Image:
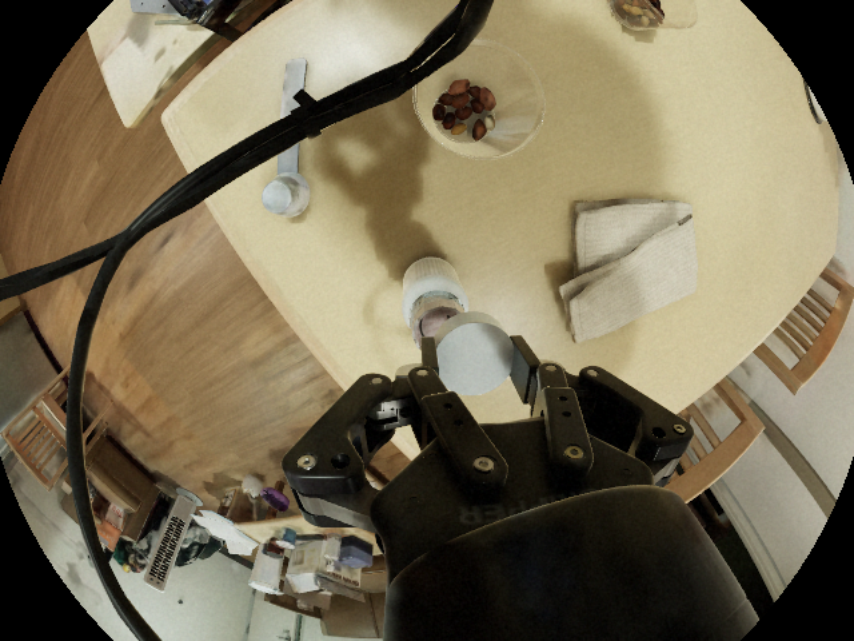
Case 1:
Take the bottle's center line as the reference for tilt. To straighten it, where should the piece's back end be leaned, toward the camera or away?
It should be leaned away from the camera.
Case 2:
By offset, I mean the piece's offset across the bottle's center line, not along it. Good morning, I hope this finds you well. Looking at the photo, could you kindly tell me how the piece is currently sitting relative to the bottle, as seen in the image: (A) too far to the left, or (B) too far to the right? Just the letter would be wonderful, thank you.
B
